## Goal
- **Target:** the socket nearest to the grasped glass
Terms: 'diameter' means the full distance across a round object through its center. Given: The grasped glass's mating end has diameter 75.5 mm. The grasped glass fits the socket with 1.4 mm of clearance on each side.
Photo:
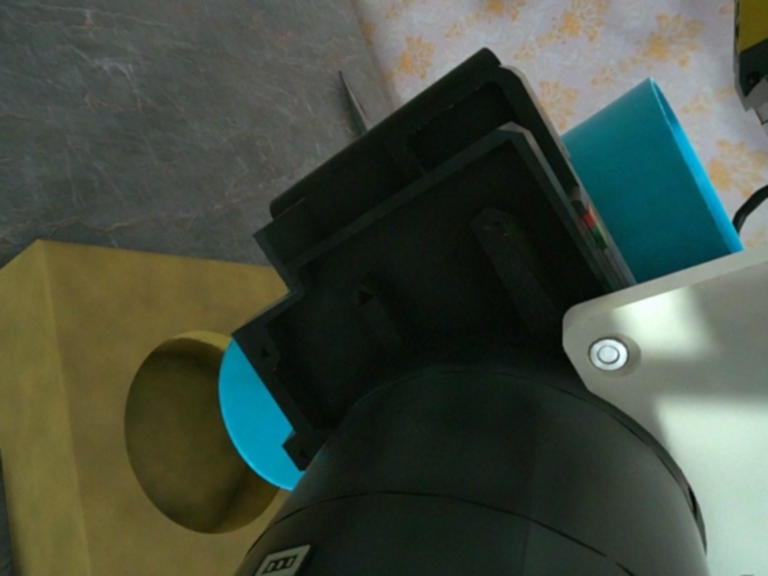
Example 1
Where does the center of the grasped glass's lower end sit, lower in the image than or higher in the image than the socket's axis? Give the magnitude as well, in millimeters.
0.3 mm higher
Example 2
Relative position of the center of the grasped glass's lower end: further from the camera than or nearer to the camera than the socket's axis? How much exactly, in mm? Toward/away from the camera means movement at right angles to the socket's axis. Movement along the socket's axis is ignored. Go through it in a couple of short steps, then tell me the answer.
Leading end at (296, 396), socket at (218, 425)
Gap along the axis ≈ 18.2 mm
Pushed straight in, it lands at (266, 407)
Its miss has a component of 51.0 px further from the camera
Scale that way ≈ 1.83 px/mm
Offset = 51.0 / 1.83 = 27.9 mm
=> 27.9 mm further
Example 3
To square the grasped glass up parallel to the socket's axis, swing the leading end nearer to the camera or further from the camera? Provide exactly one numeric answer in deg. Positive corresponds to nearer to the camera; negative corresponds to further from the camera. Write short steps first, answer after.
If it were straight, the grasped glass would be seen about 49° from end-on
It's seen about 43° from end-on
Its rear end leans 49 - 43 = 6° nearer to the camera, so its leading end points further from the camera
=> 6
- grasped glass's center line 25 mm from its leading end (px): (337, 380)
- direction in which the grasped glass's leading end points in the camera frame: [-0.74, 0.37, 0.56]
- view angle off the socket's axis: 41°
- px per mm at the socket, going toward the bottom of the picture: 2.6
